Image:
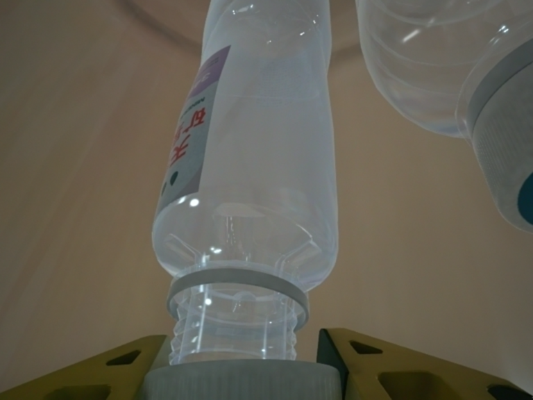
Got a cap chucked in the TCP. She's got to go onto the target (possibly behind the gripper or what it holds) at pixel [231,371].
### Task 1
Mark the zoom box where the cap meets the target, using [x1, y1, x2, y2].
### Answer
[90, 80, 410, 400]
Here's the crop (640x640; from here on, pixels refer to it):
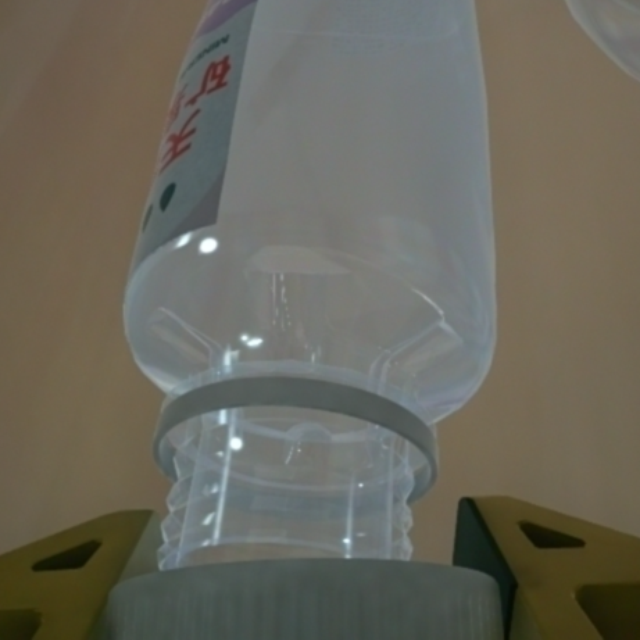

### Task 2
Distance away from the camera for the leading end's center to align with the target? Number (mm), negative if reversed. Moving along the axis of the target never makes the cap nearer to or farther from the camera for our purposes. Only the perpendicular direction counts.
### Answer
16.8

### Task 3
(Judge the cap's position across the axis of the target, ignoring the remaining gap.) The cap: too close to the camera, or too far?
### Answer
Too close

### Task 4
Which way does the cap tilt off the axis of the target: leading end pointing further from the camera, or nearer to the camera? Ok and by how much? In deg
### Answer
nearer, 7°

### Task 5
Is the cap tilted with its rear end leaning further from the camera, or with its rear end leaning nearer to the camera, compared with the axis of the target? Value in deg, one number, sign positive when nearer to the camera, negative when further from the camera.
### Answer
-7
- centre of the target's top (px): (282, 582)
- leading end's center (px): (306, 593)
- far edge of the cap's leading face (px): (299, 617)
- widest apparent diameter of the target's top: 260 px
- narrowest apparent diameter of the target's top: 76 px
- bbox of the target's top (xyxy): [152, 538, 411, 617]
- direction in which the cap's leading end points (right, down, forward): [-0.03, -0.86, 0.52]
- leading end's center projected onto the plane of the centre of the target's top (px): (311, 533)
